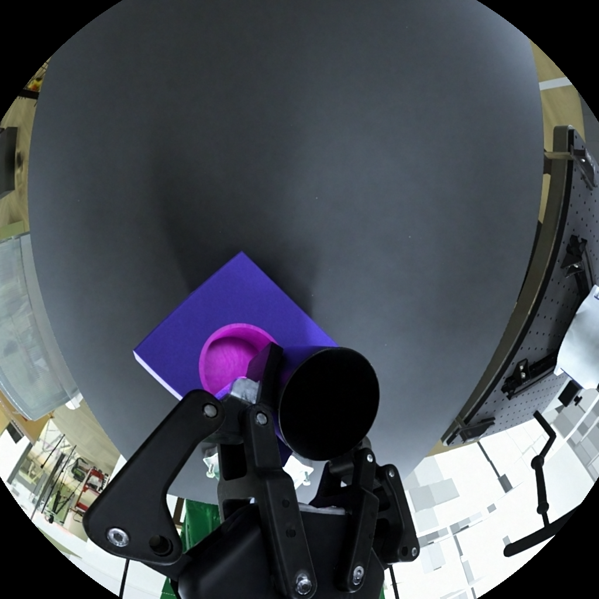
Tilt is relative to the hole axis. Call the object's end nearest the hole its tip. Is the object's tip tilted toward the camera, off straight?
No.
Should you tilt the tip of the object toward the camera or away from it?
toward
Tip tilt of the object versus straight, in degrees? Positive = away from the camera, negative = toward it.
+13°
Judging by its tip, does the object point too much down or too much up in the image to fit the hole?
up
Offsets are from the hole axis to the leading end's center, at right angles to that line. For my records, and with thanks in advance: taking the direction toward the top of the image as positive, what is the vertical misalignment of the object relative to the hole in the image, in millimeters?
-15.6 mm
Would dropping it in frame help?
No
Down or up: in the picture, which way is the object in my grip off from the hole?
down
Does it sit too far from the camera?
Yes.
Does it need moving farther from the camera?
No.
